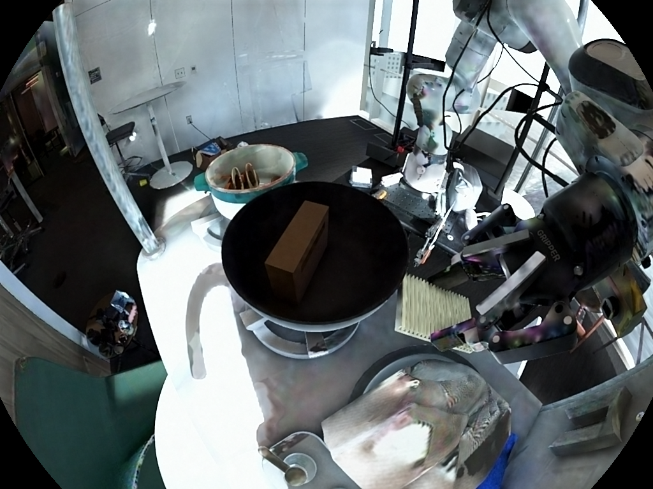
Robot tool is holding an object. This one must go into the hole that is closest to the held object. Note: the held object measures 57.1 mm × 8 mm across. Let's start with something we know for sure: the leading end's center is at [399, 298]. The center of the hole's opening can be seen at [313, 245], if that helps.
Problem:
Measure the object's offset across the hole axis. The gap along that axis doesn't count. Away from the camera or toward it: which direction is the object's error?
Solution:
Toward the camera.
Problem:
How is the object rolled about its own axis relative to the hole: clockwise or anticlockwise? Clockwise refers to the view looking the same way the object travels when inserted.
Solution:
clockwise
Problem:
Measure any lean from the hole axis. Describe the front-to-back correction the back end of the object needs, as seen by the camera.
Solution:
Leaning toward the camera
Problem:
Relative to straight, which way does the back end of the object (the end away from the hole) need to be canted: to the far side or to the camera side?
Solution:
Camera side
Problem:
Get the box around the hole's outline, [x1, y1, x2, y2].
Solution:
[300, 221, 325, 273]
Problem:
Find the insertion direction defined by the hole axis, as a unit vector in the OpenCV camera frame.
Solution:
[-0.94, -0.28, 0.20]
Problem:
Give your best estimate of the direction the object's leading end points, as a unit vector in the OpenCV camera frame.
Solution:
[-0.92, -0.38, -0.03]
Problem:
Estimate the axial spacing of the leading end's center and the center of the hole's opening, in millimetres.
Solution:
86.2
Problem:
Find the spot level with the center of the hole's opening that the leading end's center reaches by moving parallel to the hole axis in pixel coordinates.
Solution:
[299, 267]
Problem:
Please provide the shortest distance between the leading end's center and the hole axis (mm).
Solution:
33.0
